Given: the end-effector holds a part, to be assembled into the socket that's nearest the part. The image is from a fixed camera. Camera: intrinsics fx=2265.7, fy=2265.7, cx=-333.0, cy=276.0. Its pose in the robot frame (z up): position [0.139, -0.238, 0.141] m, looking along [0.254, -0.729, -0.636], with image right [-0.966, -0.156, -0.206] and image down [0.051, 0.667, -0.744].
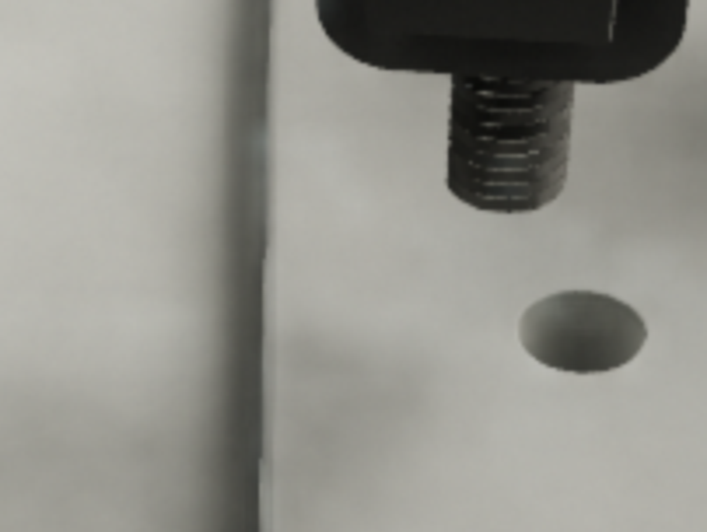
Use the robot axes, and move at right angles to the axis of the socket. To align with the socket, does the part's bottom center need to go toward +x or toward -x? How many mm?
5.7 mm -x

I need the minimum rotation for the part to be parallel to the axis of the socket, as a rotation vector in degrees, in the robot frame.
[-1, 1, 0]

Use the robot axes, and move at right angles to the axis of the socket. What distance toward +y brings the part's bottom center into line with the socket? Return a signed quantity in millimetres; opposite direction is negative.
0.9

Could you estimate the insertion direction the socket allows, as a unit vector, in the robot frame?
[0.00, 0.00, -1.00]

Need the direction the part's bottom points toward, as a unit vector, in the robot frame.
[0.02, 0.02, -1.00]

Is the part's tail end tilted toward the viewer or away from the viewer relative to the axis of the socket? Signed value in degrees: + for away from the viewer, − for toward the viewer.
1

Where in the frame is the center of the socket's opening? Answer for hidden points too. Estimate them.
(580, 330)

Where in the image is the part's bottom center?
(505, 183)

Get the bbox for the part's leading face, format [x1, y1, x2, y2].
[446, 148, 566, 218]

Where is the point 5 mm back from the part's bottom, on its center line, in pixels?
(509, 128)

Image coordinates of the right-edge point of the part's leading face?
(566, 186)

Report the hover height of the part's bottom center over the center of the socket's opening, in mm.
14.2

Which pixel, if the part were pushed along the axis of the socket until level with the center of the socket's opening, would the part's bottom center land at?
(500, 325)
